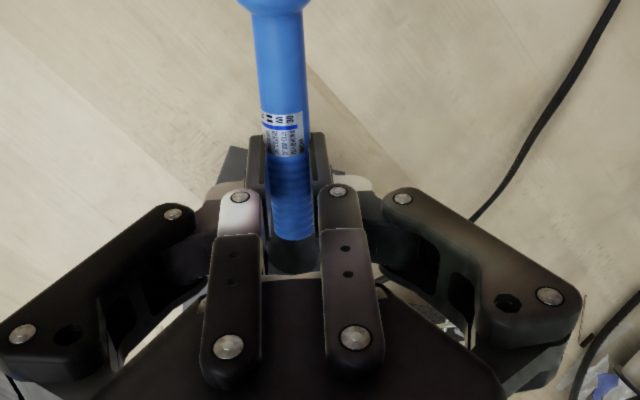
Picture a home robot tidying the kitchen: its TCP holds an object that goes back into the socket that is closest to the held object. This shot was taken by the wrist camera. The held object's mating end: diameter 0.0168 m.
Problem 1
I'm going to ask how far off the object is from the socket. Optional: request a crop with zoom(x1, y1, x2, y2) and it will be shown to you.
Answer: zoom(210, 140, 420, 350)
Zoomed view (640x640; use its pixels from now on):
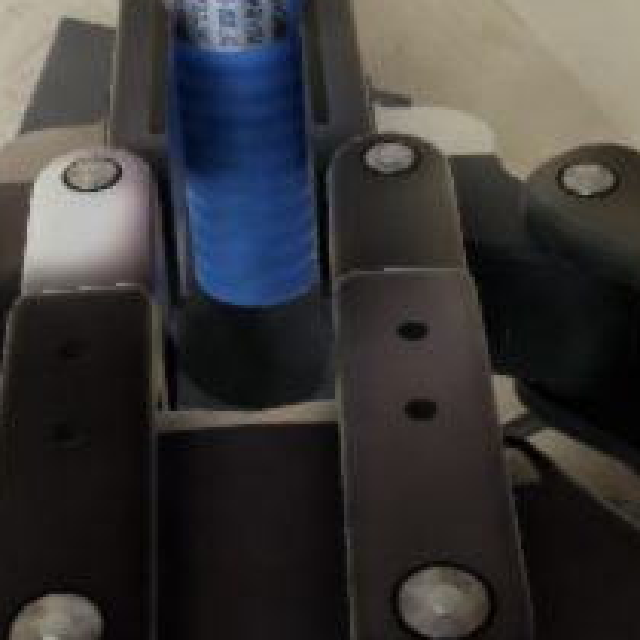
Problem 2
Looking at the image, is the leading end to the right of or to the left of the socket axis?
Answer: left
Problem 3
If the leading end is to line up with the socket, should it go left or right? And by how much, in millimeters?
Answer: 1.9 mm right
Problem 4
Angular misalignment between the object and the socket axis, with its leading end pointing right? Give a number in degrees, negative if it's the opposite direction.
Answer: 16
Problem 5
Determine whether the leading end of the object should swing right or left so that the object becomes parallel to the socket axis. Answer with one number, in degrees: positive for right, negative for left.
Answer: -16
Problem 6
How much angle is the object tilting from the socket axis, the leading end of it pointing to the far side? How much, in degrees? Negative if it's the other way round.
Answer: -9
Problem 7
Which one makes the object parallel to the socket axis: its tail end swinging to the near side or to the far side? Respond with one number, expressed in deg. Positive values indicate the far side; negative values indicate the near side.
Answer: -9
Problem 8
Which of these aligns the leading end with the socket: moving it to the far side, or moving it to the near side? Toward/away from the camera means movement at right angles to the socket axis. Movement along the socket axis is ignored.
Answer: near side
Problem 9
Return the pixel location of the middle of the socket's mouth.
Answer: [253, 342]
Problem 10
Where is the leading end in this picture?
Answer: [258, 268]
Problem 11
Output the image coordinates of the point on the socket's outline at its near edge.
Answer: [236, 407]
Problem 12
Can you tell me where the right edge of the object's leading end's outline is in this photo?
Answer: [321, 271]
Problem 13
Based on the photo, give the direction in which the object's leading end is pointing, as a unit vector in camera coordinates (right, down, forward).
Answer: [0.04, 0.83, 0.56]
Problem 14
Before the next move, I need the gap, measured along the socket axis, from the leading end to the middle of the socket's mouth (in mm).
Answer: 5.6
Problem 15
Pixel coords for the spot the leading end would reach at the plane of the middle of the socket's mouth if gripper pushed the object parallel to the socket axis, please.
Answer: [251, 296]
